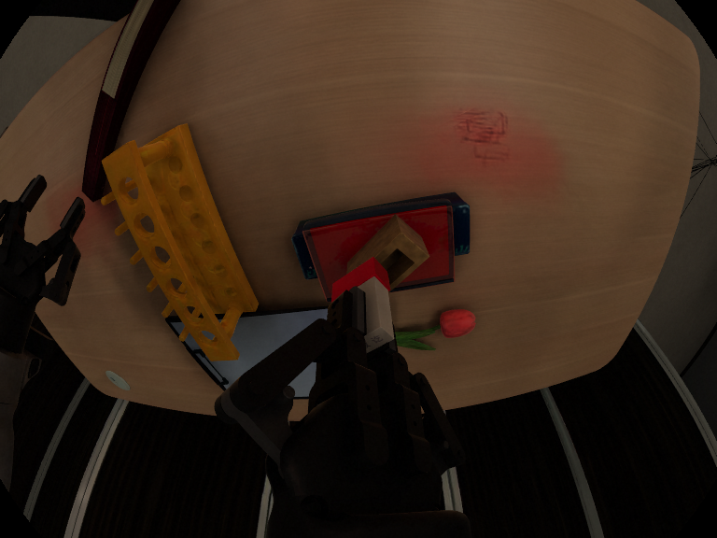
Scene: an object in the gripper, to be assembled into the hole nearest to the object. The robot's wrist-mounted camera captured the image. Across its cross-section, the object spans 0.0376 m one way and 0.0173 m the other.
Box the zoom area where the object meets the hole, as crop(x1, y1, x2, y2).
crop(250, 210, 420, 380)
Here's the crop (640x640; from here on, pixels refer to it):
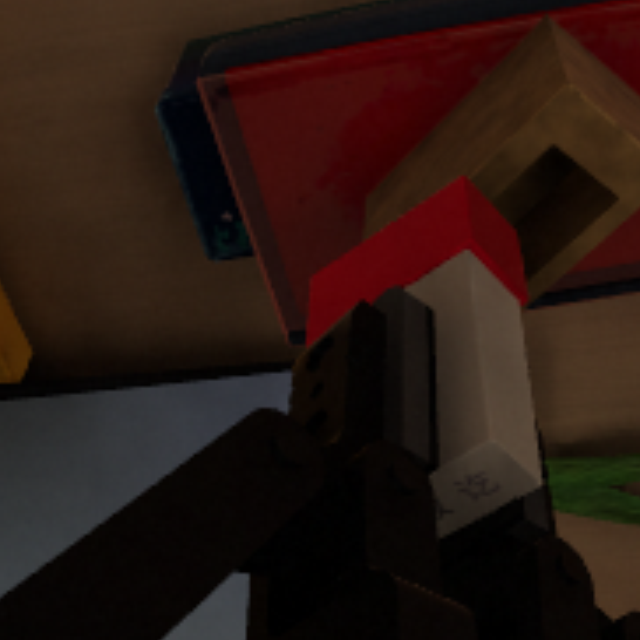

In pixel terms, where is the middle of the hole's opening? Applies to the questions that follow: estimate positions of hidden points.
(518, 235)

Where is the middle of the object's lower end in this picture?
(412, 254)

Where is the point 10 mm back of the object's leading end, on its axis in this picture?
(414, 286)

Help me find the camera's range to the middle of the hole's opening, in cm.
21.8 cm

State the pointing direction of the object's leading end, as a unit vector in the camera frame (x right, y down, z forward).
[-0.02, -0.57, 0.82]

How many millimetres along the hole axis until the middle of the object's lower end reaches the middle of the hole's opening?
10.0 mm

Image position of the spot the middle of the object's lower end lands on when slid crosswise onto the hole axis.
(522, 263)

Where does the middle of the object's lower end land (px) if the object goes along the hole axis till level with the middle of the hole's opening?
(412, 225)

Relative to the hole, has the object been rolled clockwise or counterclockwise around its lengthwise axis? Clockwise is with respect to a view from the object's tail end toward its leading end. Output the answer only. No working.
clockwise

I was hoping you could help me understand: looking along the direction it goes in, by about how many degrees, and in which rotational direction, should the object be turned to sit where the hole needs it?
11° counterclockwise

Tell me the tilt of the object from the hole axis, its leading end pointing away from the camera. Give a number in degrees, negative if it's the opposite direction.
-1

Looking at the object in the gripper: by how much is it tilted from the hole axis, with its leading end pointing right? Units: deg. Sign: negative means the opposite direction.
-1

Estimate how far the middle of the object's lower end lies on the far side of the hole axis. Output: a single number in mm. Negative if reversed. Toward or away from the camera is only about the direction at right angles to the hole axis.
-4.7

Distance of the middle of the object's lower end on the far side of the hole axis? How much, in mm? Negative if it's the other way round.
-4.7
